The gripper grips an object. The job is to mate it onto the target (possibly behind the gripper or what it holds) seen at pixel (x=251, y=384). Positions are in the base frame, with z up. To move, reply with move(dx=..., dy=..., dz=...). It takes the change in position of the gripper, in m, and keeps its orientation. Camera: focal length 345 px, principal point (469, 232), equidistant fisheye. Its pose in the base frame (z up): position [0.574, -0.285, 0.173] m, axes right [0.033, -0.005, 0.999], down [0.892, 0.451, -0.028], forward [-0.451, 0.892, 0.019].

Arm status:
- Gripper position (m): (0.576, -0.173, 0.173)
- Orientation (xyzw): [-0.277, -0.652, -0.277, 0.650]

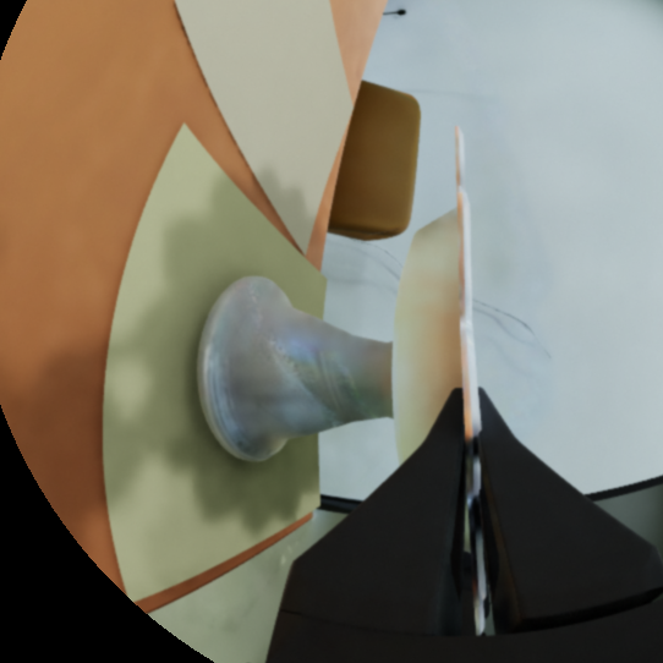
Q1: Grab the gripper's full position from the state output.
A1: (0.576, -0.173, 0.173)
